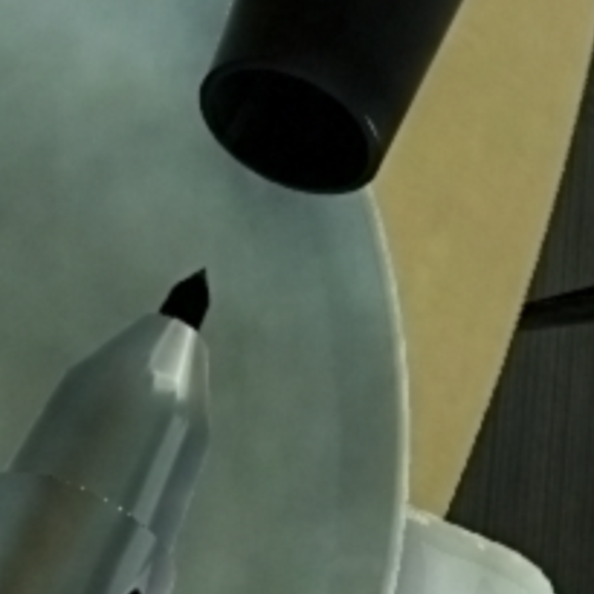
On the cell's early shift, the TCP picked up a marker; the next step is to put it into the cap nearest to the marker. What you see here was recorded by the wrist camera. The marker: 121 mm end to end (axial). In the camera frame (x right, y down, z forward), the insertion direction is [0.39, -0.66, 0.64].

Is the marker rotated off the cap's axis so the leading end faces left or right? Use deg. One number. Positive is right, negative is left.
-2

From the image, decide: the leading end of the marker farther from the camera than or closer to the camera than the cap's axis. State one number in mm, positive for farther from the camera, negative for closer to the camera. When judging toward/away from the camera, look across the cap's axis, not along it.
1.6

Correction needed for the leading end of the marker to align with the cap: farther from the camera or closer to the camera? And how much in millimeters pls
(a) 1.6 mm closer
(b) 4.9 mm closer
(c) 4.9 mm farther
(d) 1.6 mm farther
a
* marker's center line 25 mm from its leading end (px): (69, 547)
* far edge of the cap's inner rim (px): (265, 173)
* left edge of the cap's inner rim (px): (212, 89)
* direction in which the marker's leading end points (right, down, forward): [0.37, -0.67, 0.64]
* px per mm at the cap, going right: 12.3
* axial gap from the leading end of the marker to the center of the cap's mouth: 14.2 mm
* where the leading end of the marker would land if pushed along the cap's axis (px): (274, 135)
